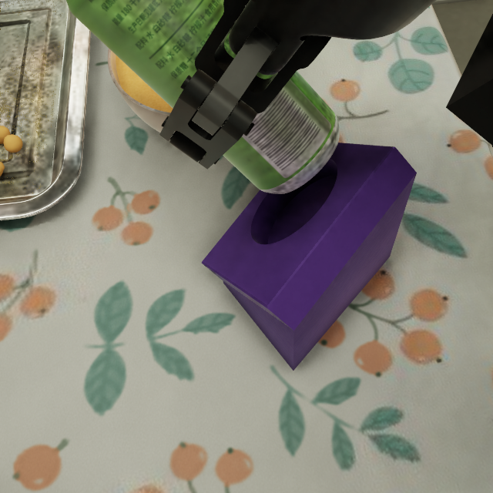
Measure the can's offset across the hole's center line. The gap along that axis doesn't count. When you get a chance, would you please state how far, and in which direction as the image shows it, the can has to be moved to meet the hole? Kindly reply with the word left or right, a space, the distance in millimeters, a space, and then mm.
left 19.6 mm
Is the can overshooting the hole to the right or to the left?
right
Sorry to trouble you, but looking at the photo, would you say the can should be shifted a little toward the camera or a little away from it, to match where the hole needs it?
toward
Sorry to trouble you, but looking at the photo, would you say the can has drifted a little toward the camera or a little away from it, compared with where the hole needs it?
away
